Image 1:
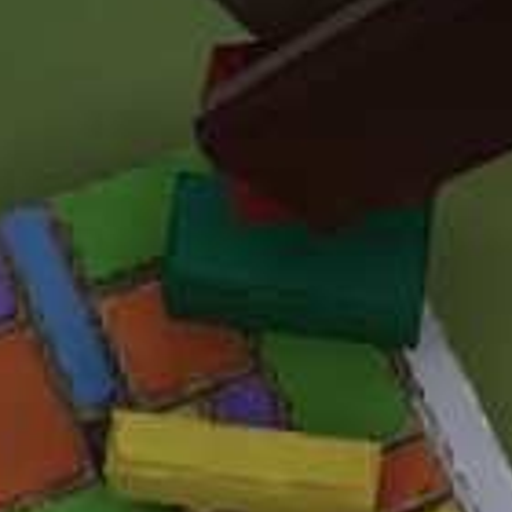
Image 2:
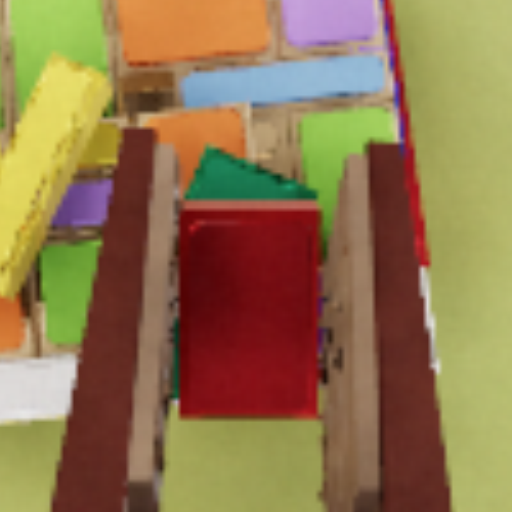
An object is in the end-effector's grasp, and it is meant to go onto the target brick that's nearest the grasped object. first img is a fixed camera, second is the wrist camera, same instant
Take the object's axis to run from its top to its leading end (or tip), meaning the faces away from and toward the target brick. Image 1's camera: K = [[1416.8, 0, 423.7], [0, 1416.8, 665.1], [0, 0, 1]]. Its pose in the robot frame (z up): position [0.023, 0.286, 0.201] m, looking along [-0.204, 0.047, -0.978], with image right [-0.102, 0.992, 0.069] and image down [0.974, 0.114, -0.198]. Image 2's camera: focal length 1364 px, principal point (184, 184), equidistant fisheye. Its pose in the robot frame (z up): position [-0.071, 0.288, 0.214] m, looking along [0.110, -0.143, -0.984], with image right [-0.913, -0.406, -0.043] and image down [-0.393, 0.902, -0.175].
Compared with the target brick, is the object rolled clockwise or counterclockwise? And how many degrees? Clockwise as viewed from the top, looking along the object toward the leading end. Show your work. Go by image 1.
Across its leading end, its midline runs from (218, 163) to (411, 144)
Matched to the target brick, that would run from (215, 125) to (415, 181)
So it's rolled about 24° counterclockwise
=> Counterclockwise, 24°
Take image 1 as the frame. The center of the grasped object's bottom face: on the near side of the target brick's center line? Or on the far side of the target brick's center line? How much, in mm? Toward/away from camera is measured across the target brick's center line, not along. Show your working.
Leading end at (317, 153), target brick at (298, 237)
Gap along the axis ≈ 9.8 mm
Pushed straight on, it lands at (318, 197)
Its miss has a component of 39.8 px to the far side
Scale that way ≈ 7.59 px/mm
Offset = 39.8 / 7.59 = 5.2 mm
=> Far side, 5.2 mm
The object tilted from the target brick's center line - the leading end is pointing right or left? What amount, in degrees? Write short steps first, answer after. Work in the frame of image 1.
Leading end at (317, 153)
10 mm back along its center line: (340, 97)
If it were straight, that would be at (317, 102)
The difference has a component of 23.4 px right
At about 9.27 px/mm, that's 23.4 / 9.27 = 2.5 mm
Its top leans asin(2.5 / 10) = 14° that way, so its leading end points left
=> Left, 14°
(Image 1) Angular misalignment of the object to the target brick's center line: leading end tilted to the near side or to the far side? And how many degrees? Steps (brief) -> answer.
Leading end at (317, 153)
10 mm back along its center line: (340, 97)
If it were straight, that would be at (317, 102)
The difference has a component of 6.9 px to the far side
At about 8.35 px/mm, that's 6.9 / 8.35 = 0.8 mm
Its top leans asin(0.8 / 10) = 5° that way, so its leading end points to the near side
=> Near side, 5°
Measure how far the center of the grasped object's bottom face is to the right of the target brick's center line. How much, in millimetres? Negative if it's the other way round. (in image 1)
2.5
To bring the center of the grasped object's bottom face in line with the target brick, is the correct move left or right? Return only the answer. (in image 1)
Left
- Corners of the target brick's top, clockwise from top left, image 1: (182, 169), (426, 201), (415, 306), (166, 274)
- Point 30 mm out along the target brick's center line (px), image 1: (293, 89)
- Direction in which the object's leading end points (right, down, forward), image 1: [-0.32, 0.28, 0.91]
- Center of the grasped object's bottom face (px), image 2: (248, 301)
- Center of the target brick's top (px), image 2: (213, 278)
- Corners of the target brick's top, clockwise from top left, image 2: (210, 150), (310, 192), (215, 408), (114, 363)
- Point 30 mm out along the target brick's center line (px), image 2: (206, 247)
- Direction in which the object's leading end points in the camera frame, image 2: [0.03, -0.09, 1.00]
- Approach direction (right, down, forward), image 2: [0.04, 0.18, 0.98]
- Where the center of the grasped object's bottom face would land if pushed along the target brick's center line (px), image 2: (247, 308)
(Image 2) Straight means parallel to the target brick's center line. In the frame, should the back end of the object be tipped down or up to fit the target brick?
up
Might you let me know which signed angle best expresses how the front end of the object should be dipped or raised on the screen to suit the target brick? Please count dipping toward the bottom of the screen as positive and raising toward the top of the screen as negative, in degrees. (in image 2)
+15°
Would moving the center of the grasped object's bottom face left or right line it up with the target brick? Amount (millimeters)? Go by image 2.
Left, 4.4 mm
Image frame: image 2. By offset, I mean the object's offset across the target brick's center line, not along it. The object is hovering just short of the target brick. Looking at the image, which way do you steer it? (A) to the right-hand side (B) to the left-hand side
B
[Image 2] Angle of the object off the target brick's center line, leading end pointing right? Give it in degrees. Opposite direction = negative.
-1
